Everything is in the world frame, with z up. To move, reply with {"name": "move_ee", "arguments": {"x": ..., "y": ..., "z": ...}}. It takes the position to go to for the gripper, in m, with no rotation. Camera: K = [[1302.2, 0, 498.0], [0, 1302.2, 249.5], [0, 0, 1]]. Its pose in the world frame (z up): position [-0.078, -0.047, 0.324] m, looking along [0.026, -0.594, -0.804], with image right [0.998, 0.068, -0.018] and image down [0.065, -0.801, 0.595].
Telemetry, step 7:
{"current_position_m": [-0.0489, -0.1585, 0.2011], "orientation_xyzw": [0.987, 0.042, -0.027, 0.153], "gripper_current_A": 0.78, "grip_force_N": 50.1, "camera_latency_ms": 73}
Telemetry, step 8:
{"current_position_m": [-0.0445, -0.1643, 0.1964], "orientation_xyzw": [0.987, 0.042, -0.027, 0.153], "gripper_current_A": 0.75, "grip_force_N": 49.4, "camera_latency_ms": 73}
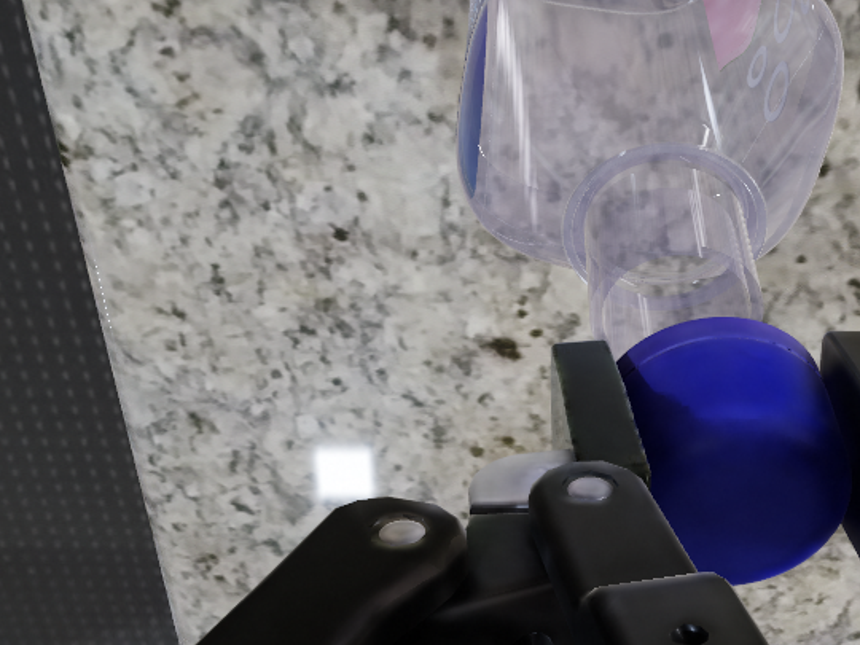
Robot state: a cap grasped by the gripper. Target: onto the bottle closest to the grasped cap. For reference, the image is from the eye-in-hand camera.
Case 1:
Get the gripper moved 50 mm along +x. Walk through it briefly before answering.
Now at [-0.0445, -0.1643, 0.1964]
Move by [0.0500, 0.0000, 0.0000]
x: -0.0445 + 0.0500 = 0.0055
y: -0.1643 + 0.0000 = -0.1643
z: 0.1964 + 0.0000 = 0.1964
=> {"name": "move_ee", "arguments": {"x": 0.0055, "y": -0.1643, "z": 0.1964}}
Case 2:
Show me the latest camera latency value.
73 ms
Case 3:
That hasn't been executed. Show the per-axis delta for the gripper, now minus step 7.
[0.0044, -0.0058, -0.0047]
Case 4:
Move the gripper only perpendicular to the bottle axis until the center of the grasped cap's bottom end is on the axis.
{"name": "move_ee", "arguments": {"x": -0.0468, "y": -0.1648, "z": 0.1964}}
